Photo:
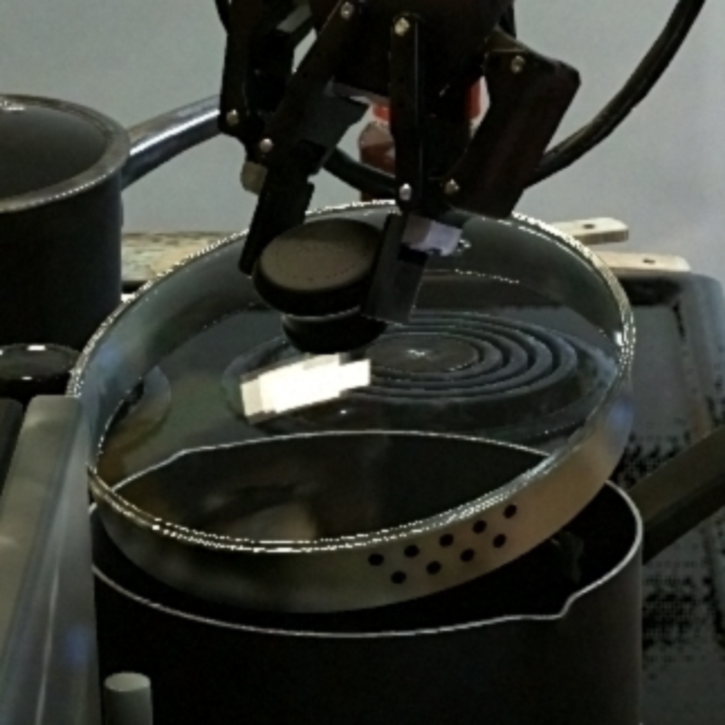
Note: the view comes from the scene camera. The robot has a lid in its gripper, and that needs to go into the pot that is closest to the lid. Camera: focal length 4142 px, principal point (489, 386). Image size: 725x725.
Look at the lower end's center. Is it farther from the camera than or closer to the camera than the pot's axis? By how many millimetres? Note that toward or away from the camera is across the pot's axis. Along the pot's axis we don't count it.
Can't tell exactly from this view: probably between 9 mm closer and 1 mm farther. A closer look or another angle would help.
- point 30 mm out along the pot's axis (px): (359, 450)
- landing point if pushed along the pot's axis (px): (363, 528)
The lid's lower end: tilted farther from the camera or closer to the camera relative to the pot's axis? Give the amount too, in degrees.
farther, 17°
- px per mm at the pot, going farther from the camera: 1.0
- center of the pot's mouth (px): (361, 528)
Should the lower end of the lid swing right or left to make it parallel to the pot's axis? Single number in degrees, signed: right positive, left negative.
-9
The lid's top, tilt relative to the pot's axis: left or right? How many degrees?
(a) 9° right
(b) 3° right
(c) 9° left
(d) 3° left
c
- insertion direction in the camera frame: [0.00, 0.94, 0.33]
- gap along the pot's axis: 36 mm
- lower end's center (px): (362, 433)
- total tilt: 19°
